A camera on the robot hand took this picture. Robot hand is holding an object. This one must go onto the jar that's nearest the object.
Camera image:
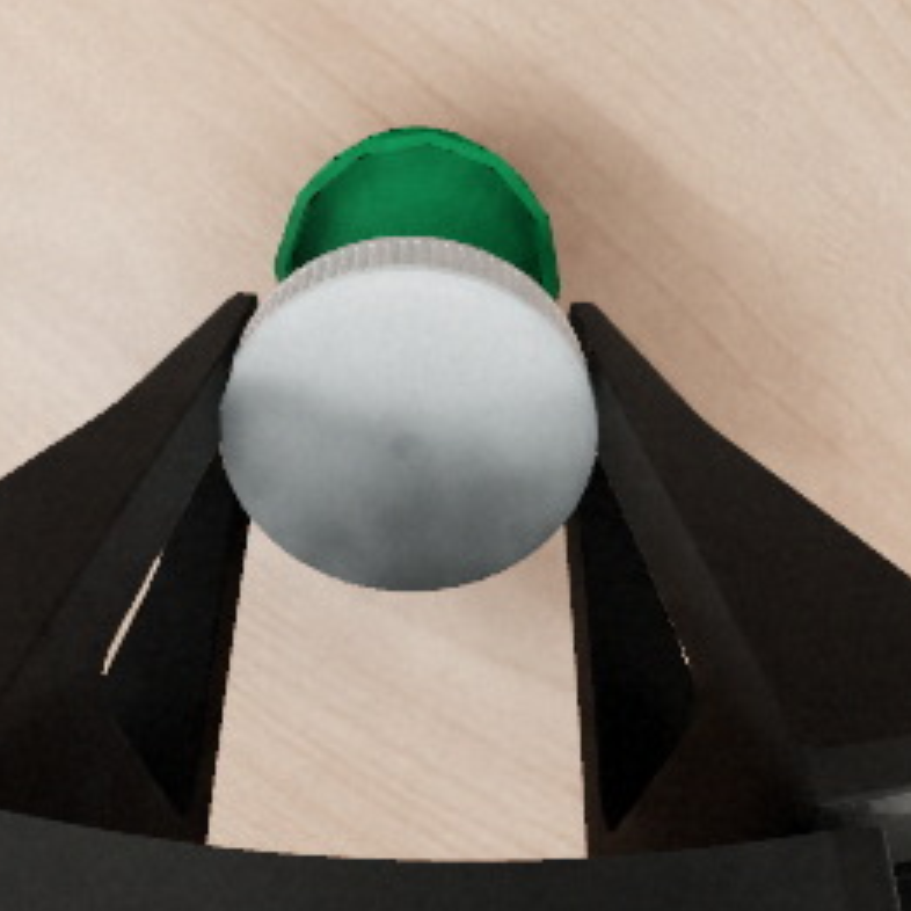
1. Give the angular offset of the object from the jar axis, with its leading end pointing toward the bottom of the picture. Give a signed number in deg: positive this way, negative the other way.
-13
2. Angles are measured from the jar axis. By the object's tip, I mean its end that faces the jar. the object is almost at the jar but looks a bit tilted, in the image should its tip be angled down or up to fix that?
its tip should be angled down.
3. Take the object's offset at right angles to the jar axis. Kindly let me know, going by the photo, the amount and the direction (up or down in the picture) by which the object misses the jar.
Down, 13.4 mm
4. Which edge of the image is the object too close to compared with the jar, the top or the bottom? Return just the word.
bottom
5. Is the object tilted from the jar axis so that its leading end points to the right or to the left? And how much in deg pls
right, 1°
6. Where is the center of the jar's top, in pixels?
(416, 278)
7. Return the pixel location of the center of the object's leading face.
(409, 407)
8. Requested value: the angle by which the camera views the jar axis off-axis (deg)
8°
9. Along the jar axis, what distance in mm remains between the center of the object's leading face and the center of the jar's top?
Hard to tell when looking along the axis: about 7 to 19 mm. A side view would settle it.
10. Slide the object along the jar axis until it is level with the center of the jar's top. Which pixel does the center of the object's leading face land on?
(409, 385)
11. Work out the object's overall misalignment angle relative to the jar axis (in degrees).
13°
